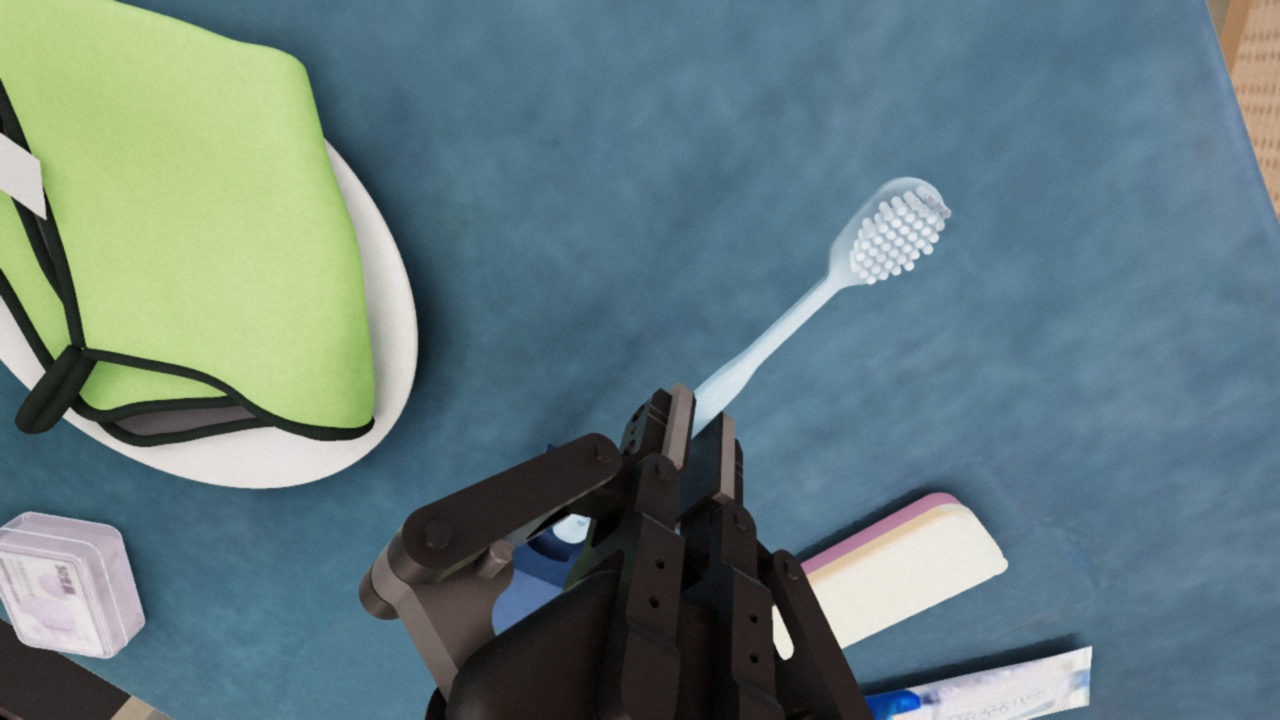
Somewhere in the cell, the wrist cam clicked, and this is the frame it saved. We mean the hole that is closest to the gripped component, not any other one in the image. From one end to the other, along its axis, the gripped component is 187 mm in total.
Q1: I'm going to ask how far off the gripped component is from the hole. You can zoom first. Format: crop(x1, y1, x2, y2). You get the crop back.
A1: crop(490, 460, 600, 570)
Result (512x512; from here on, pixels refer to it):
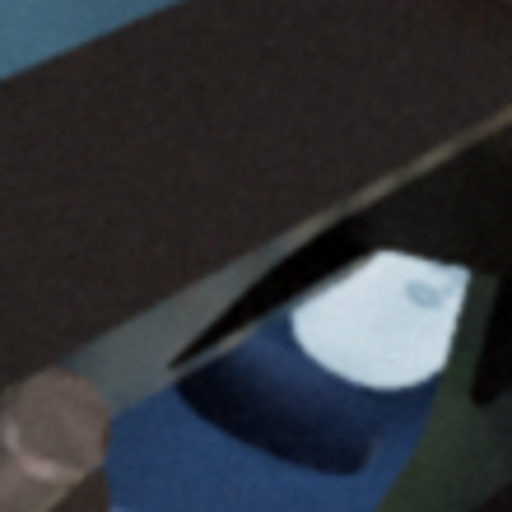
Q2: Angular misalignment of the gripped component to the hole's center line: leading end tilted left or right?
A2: Left
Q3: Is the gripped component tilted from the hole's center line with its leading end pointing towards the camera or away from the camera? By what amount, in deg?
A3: 10° away
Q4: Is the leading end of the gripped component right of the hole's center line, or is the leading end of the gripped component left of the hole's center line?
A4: Right
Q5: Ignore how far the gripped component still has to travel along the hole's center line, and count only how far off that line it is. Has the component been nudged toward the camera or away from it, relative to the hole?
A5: Away from it
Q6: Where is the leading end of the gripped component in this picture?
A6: [327, 357]
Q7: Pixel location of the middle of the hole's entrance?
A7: [279, 399]
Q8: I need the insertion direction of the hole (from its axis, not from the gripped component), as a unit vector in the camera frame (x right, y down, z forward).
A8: [-0.43, 0.81, 0.41]
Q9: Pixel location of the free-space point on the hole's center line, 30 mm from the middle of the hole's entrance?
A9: [408, 159]
